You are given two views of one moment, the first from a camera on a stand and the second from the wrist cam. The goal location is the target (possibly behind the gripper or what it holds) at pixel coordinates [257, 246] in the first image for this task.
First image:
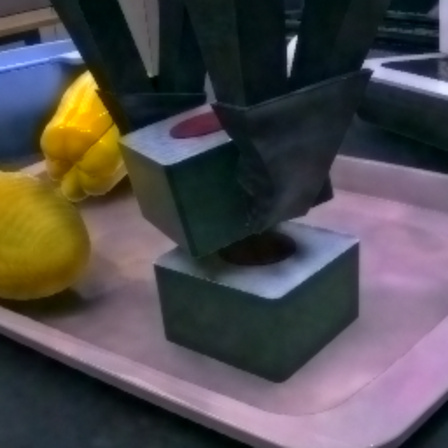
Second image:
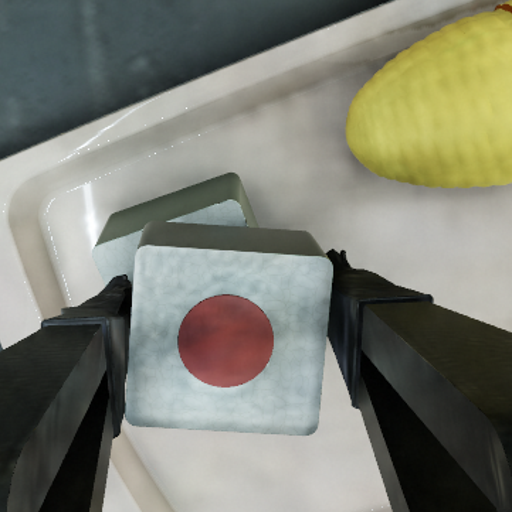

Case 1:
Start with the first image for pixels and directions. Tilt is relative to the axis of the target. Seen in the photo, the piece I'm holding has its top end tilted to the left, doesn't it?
Yes

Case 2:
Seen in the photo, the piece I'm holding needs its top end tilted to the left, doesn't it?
No

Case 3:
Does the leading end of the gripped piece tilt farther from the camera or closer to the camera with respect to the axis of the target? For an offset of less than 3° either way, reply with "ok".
ok

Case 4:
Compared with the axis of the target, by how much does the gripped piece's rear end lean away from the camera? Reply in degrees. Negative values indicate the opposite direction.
-1

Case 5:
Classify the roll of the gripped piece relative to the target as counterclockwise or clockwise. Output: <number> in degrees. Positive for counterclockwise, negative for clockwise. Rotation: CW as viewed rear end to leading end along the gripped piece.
-25

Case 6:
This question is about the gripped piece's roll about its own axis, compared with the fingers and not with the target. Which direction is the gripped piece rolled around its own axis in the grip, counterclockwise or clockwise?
clockwise

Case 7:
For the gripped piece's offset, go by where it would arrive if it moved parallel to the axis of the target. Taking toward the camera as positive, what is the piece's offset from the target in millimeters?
-6.4 mm

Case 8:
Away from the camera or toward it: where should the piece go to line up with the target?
Toward it
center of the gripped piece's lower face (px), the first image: (233, 207)
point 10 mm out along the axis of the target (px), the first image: (254, 206)
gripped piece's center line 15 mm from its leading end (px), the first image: (216, 149)
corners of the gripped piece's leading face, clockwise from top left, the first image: (140, 217), (261, 166), (338, 199), (196, 262)
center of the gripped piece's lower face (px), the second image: (223, 303)
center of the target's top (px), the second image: (189, 291)
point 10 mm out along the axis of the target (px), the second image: (186, 312)
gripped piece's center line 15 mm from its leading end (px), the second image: (226, 329)
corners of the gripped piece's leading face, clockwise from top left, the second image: (144, 219), (314, 230), (299, 385), (133, 375)
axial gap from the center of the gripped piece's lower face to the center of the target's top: 7.7 mm
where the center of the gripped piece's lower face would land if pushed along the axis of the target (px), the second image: (223, 287)
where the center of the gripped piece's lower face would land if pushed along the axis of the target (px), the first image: (235, 237)

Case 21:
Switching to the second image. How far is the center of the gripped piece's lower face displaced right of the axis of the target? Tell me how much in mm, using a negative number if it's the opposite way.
7.9

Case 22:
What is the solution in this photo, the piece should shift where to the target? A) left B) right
A
